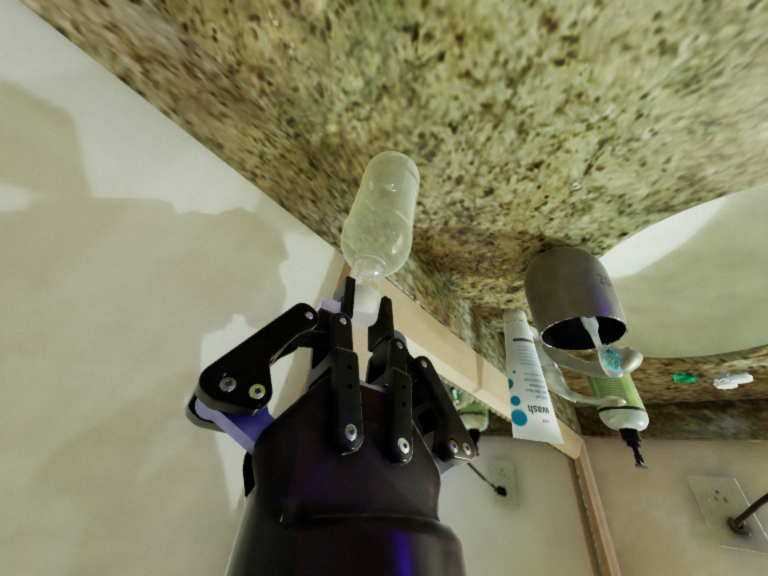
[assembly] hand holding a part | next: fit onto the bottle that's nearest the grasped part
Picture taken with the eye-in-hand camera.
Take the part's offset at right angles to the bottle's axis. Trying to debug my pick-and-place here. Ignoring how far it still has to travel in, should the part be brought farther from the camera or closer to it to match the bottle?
Closer

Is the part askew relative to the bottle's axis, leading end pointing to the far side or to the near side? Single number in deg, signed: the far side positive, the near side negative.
+1.0

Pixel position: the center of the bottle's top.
(365, 285)

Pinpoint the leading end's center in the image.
(362, 296)

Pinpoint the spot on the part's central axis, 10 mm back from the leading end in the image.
(359, 307)

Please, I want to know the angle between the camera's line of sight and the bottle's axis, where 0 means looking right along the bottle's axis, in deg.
53.0

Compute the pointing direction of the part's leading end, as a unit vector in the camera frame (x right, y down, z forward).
[0.13, -0.77, 0.62]

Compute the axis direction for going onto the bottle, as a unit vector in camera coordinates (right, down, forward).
[0.15, -0.78, 0.61]

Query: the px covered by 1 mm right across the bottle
1.4

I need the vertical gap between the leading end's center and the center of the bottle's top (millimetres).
7.6

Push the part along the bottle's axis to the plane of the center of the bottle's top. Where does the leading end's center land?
(364, 288)

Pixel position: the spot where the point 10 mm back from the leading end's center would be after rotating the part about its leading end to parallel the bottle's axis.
(359, 307)
